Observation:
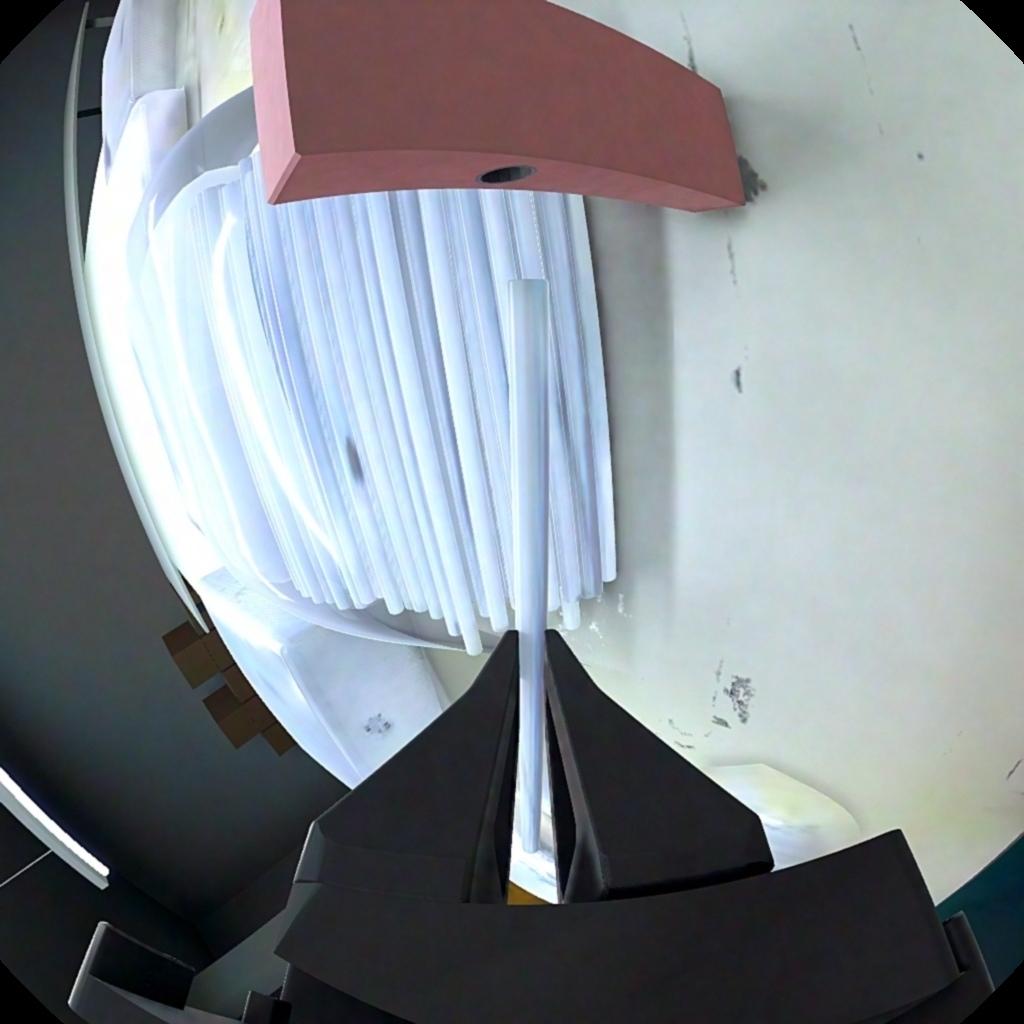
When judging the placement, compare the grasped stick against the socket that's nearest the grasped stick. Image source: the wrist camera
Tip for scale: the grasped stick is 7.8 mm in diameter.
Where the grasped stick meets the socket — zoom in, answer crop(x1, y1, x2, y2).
crop(330, 120, 680, 470)
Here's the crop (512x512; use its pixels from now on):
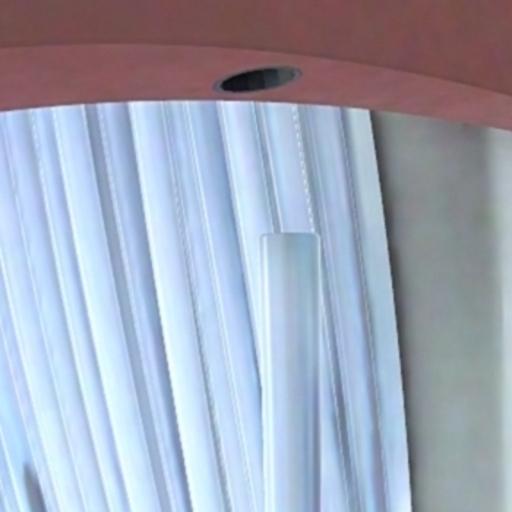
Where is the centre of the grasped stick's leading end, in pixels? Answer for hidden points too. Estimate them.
(288, 234)
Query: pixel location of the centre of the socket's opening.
(257, 80)
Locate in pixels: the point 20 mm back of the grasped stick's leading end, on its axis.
(291, 387)
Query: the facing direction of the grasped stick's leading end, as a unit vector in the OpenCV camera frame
[-0.03, -0.90, -0.43]
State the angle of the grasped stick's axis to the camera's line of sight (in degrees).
87
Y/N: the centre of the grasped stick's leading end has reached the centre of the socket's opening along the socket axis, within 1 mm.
no
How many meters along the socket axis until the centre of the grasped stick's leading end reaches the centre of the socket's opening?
0.020 m
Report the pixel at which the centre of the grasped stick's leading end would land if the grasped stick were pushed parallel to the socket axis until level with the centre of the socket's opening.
(261, 89)
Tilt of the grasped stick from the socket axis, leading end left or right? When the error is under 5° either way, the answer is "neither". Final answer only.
right
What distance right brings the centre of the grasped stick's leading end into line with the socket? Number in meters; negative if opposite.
0.000
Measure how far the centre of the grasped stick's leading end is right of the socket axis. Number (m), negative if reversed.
0.000
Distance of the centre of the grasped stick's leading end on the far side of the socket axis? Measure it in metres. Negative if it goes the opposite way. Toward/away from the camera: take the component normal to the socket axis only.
0.004
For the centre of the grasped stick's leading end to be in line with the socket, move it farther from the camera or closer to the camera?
closer
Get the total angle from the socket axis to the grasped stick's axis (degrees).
8
